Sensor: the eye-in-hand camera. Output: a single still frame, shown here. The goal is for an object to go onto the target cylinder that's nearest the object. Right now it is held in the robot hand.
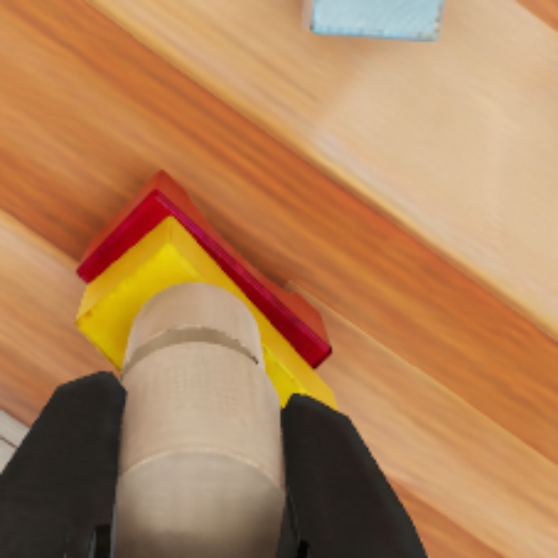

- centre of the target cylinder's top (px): [192, 396]
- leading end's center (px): [196, 411]
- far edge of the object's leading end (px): [194, 477]
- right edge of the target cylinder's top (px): [269, 399]
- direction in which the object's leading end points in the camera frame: [0.07, -0.46, 0.89]
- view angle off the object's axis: 35°
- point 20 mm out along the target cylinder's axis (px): [191, 443]
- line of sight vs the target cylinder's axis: 23°
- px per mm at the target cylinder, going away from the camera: 4.9
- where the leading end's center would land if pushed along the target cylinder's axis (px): [197, 383]

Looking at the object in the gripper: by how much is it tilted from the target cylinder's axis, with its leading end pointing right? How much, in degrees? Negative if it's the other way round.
-1

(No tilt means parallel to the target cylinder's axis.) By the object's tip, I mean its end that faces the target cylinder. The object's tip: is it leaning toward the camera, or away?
toward

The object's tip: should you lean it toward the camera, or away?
away

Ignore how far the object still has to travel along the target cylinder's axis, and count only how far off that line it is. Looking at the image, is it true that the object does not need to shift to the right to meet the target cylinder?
Yes

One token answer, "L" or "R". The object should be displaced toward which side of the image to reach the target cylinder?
L

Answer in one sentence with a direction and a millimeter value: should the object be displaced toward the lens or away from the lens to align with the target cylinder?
It should be displaced 3 mm away from the lens.

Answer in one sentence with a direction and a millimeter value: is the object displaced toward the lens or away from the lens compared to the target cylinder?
It is displaced 3 mm toward the lens.
